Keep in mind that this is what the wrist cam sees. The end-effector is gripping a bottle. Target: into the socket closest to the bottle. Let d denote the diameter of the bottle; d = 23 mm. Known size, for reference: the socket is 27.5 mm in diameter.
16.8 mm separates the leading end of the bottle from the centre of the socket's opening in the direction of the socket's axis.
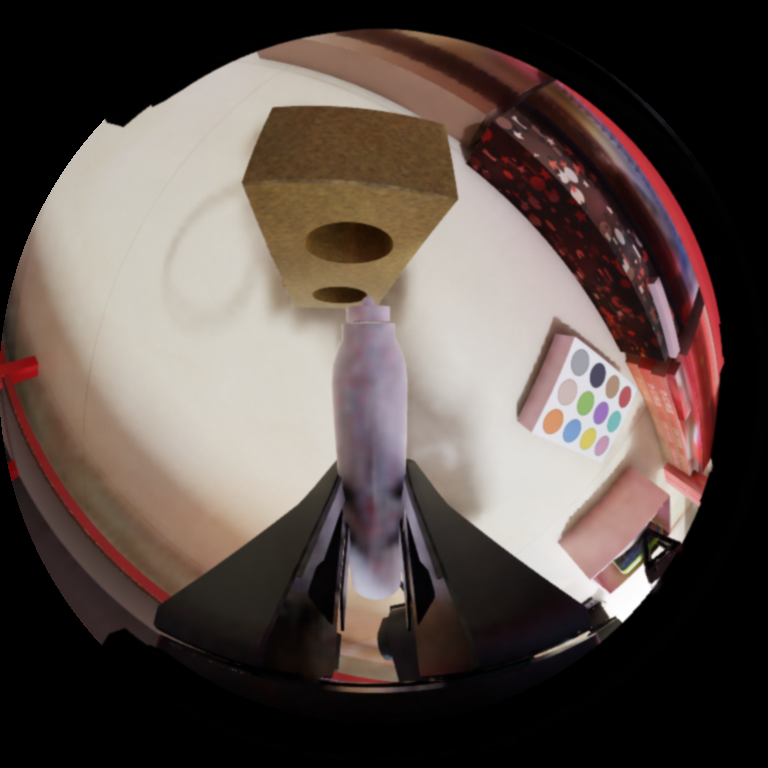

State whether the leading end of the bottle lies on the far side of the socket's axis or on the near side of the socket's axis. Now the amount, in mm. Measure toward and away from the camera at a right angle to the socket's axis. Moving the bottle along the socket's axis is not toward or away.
0 mm
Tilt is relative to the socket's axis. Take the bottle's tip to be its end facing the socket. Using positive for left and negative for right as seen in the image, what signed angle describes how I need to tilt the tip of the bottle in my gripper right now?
-2°
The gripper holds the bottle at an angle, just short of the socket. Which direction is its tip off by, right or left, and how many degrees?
Left, 2 degrees
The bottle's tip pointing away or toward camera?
toward
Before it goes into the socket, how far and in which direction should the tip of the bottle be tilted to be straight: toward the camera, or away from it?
11° away from the camera
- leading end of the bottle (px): (368, 296)
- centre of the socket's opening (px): (348, 245)
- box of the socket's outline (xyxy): [304, 222, 393, 263]
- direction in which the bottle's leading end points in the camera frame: [-0.01, -0.98, -0.22]
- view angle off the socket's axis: 62°
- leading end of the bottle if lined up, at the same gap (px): (346, 295)
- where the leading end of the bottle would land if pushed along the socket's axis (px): (369, 246)
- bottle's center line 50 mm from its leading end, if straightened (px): (366, 467)
